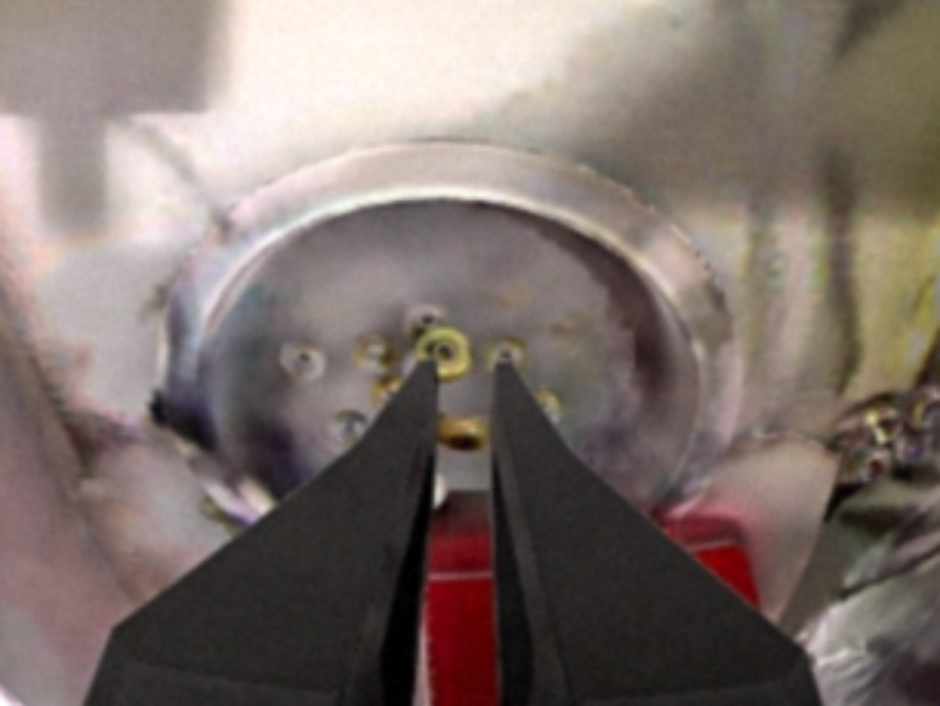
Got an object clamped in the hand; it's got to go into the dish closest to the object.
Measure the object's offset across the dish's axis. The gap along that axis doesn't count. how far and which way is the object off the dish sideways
3.5 mm right
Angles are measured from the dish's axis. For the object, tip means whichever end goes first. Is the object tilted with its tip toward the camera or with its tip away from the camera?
It's tilted 29° with its tip toward the camera.
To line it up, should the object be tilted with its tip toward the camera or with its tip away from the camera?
Tilt it 29° with its tip away from the camera.
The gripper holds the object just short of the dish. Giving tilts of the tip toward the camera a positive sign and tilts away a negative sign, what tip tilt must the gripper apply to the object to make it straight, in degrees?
-29°
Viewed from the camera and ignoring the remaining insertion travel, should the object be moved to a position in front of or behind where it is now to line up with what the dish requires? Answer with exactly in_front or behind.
behind
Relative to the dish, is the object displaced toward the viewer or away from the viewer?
Toward the viewer
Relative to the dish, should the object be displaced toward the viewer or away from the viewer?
Away from the viewer
